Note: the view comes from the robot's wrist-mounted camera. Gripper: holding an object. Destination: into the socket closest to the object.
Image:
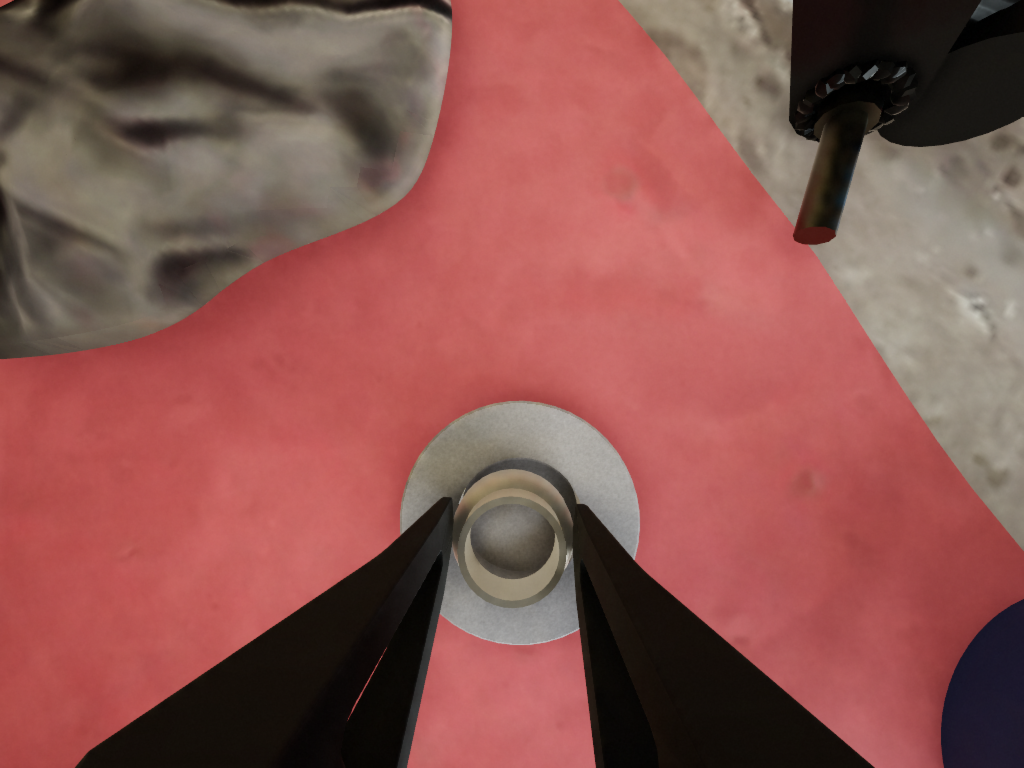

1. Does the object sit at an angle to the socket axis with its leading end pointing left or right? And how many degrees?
Right, 0.6°

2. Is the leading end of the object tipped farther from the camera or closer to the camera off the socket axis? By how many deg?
Farther, 0.1°

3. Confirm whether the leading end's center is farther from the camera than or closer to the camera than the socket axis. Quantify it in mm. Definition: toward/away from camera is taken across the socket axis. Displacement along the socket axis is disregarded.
Farther, 0.5 mm
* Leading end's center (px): (512, 528)
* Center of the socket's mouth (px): (519, 521)
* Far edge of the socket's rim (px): (520, 586)
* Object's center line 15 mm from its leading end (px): (512, 547)
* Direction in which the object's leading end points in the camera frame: [0.02, 0.05, 1.00]
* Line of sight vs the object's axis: 19.5°
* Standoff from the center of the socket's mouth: 4.7 mm
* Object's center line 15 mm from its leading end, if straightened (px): (512, 547)
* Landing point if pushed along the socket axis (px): (512, 523)
